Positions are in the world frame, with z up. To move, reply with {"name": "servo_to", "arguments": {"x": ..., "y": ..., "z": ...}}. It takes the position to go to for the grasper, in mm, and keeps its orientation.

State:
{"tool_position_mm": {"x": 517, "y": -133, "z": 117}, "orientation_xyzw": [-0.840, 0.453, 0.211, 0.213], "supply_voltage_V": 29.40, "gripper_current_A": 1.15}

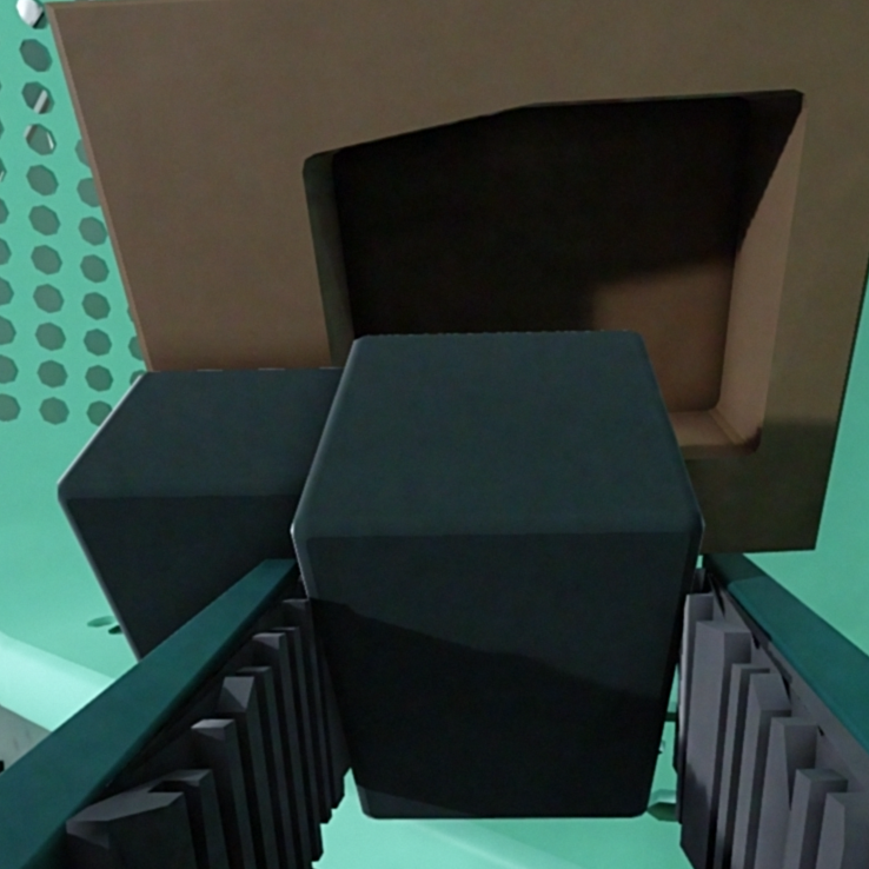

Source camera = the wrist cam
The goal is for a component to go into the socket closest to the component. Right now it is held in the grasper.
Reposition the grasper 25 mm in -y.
{"name": "servo_to", "arguments": {"x": 517, "y": -158, "z": 117}}
